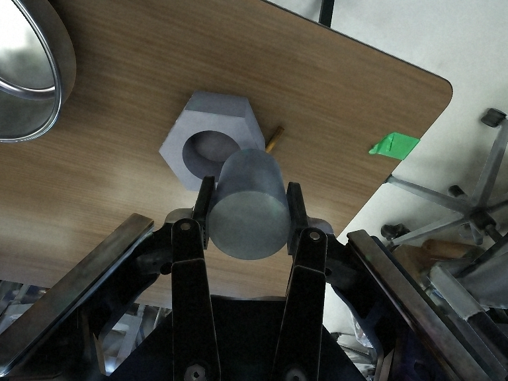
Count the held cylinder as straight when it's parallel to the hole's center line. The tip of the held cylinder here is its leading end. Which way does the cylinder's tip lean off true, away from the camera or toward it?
Away
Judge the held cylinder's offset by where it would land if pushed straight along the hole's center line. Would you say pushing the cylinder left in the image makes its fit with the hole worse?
No
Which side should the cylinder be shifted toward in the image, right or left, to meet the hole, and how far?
Left, 30.4 mm
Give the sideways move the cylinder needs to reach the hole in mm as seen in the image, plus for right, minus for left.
-30.4 mm
